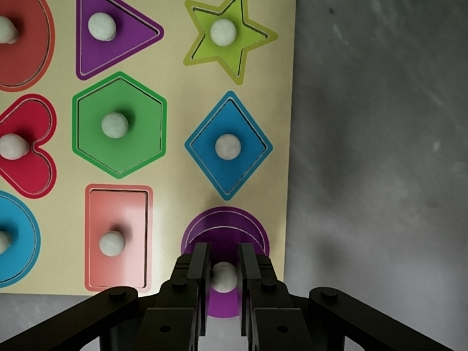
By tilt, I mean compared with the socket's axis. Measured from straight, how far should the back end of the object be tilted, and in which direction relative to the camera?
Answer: 5°, away from the camera

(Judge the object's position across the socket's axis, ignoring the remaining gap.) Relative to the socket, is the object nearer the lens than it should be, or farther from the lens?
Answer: Farther

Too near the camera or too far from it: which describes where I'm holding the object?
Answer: Too far from it.
